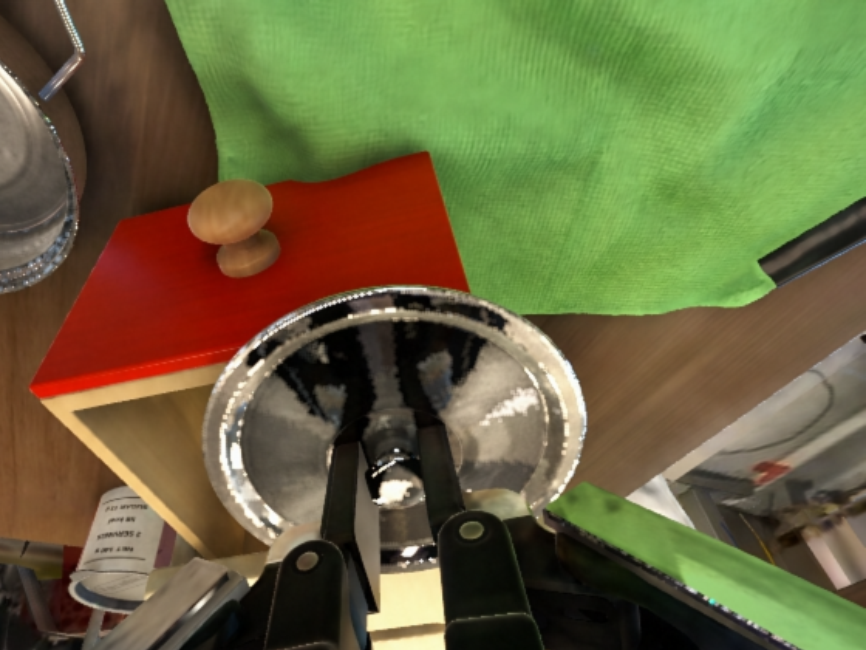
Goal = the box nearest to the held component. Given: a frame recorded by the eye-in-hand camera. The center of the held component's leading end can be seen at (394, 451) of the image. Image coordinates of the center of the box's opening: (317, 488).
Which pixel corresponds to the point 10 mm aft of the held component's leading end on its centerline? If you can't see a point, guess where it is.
(397, 479)
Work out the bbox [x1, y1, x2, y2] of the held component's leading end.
[232, 309, 554, 551]
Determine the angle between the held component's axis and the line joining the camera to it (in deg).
44°
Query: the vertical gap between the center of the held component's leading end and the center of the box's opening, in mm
11.5 mm
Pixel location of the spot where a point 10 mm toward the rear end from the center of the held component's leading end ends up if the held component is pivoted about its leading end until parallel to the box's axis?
(397, 484)
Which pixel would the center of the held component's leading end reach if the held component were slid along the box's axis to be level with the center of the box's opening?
(390, 417)
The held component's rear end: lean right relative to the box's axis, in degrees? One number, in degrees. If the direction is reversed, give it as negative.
0
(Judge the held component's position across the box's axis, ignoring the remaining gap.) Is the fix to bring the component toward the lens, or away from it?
Away from the lens, 36.4 mm.
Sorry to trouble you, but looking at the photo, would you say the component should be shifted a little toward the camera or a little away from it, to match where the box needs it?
away
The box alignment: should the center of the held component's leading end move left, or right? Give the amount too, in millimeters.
left, 22.7 mm
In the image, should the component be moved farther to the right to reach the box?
No
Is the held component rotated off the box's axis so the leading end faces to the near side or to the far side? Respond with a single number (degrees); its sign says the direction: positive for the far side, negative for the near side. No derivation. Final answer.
12
